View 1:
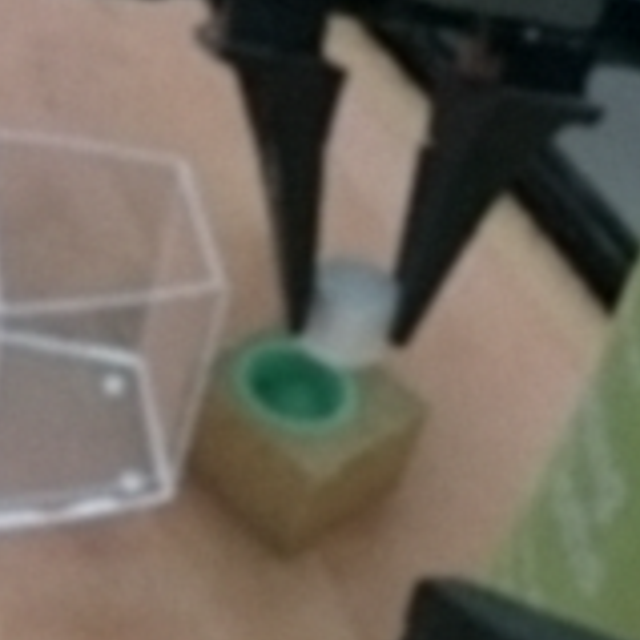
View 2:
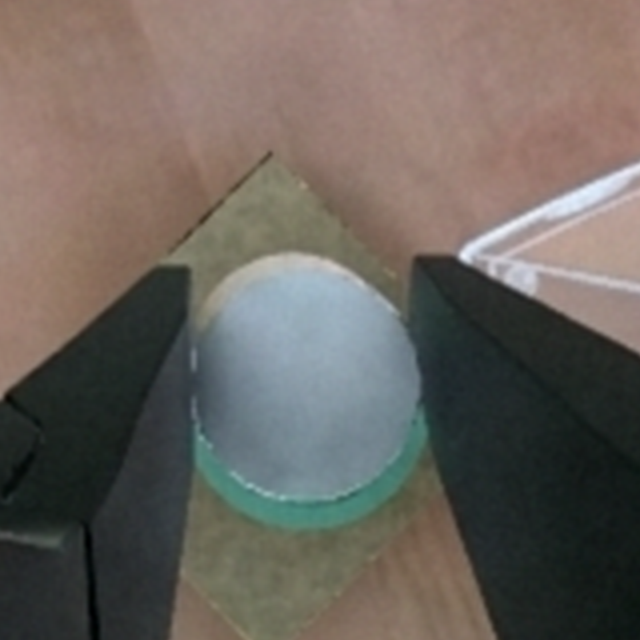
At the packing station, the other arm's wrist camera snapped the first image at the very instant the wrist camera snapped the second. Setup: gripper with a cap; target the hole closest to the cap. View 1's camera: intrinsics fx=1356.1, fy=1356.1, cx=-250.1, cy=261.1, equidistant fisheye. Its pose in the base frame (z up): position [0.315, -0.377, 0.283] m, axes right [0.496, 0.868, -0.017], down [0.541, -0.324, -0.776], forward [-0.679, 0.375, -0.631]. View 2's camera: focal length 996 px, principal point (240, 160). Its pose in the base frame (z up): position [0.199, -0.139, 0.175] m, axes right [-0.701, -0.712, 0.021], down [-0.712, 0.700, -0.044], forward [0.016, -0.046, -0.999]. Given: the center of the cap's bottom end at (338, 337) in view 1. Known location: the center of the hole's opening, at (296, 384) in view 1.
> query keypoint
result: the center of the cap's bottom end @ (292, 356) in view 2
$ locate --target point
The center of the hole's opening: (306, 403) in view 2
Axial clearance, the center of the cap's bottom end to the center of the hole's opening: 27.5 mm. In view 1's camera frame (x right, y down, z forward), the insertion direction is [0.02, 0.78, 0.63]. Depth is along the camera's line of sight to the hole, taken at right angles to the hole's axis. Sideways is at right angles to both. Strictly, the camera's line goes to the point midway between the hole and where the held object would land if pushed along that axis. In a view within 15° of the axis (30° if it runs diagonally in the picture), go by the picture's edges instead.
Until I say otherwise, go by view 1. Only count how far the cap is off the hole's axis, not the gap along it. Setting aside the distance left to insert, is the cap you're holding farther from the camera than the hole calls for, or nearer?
Nearer
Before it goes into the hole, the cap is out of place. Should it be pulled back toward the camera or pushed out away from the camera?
Pushed out
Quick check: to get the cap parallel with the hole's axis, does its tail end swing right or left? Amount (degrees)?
Left, 0.3°
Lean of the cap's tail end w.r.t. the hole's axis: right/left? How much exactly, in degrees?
Right, 0.3°
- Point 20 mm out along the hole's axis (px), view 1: (314, 329)
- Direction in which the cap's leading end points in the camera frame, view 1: [0.01, 0.77, 0.63]
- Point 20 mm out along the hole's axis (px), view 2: (321, 437)
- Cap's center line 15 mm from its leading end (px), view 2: (303, 379)
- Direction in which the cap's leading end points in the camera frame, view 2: [-0.02, 0.05, 1.00]
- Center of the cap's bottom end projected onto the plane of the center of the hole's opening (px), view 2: (278, 326)
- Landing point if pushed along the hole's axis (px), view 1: (311, 413)
